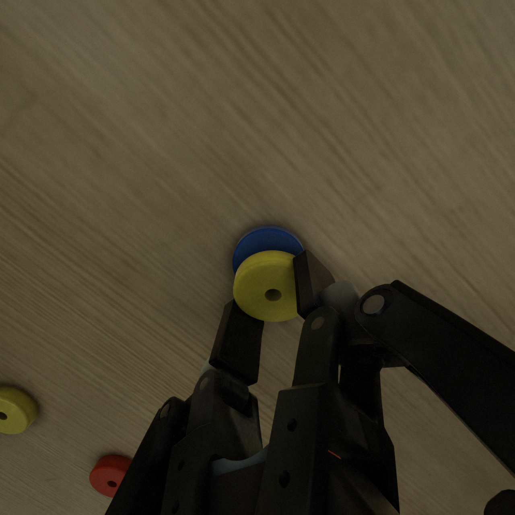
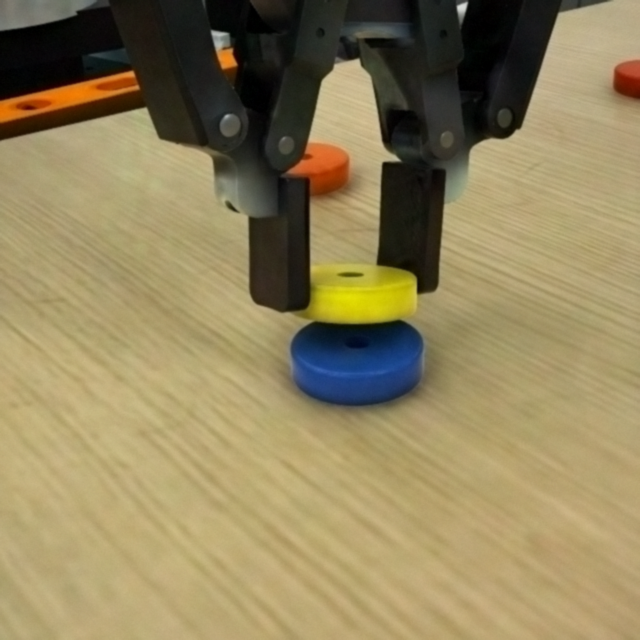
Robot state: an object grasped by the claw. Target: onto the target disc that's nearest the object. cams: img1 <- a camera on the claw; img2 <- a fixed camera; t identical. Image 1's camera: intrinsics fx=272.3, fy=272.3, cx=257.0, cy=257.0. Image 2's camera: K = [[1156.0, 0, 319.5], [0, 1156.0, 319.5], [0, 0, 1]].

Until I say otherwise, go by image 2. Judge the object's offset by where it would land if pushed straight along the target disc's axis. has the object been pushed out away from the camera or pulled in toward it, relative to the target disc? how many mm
pushed out away from the camera, 6 mm

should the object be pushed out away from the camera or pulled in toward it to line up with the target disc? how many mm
pulled in toward the camera, 6 mm

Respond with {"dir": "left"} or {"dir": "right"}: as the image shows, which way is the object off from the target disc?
{"dir": "left"}

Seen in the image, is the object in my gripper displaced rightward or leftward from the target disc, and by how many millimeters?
Leftward, 1 mm

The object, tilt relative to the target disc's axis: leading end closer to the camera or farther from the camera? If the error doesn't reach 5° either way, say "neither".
Closer
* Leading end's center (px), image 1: (273, 280)
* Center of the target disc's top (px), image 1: (268, 265)
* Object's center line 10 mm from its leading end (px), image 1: (272, 295)
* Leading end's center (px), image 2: (350, 310)
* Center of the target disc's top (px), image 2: (356, 341)
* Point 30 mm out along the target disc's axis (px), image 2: (353, 242)
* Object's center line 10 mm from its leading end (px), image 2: (350, 275)
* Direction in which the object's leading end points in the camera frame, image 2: [-0.01, 0.98, 0.22]
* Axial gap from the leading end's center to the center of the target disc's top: 7 mm
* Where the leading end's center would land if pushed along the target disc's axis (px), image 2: (351, 331)
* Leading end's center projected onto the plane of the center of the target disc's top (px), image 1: (273, 275)

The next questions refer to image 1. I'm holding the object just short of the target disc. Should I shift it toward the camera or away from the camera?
I should shift it toward the camera.

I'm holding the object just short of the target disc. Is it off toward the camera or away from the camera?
It's off away from the camera.
